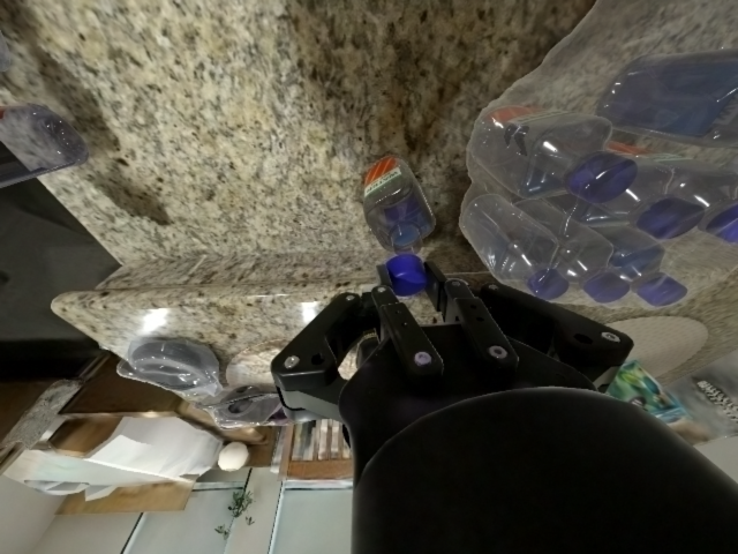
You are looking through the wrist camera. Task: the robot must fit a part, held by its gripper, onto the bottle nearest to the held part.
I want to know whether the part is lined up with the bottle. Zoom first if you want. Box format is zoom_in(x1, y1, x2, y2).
zoom_in(350, 180, 470, 300)
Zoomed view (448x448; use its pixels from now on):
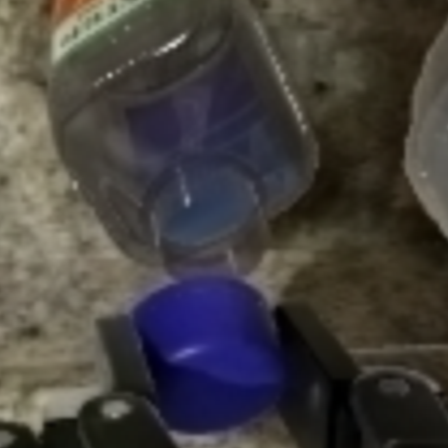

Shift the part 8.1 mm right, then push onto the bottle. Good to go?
Not yet. Swing the part's tail end 10° toward the camera, pivoting on its leading end. Then make that move, and push it straight on.
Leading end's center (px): [196, 327]
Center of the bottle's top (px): [213, 244]
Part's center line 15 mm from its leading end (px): [209, 384]
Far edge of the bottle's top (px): [224, 287]
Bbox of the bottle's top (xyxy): [158, 196, 269, 289]
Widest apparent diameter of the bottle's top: 113 px
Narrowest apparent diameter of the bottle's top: 91 px
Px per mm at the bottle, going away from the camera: 3.6
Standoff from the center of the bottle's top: 26.7 mm
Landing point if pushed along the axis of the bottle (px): [179, 255]
